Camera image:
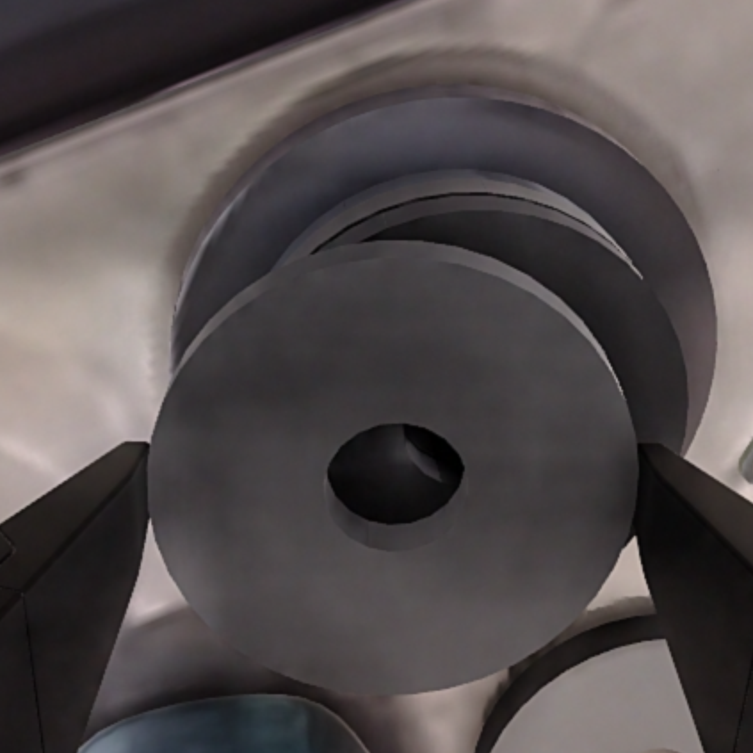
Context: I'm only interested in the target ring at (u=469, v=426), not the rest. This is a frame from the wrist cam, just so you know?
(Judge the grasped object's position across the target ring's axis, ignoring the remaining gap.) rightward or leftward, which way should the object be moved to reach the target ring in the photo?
rightward

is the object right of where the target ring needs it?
no

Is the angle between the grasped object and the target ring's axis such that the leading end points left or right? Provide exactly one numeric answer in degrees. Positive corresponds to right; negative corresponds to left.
5

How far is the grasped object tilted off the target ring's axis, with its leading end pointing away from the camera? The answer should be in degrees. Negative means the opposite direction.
1
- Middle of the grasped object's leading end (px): [395, 463]
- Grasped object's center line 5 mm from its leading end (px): [396, 479]
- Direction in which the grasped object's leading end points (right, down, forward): [-0.08, -0.28, 0.96]
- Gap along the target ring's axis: 6.9 mm
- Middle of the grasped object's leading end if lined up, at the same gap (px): [475, 446]
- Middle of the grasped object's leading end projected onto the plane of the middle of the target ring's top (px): [391, 442]
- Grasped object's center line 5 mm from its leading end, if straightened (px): [398, 479]
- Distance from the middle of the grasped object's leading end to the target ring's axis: 12.8 mm
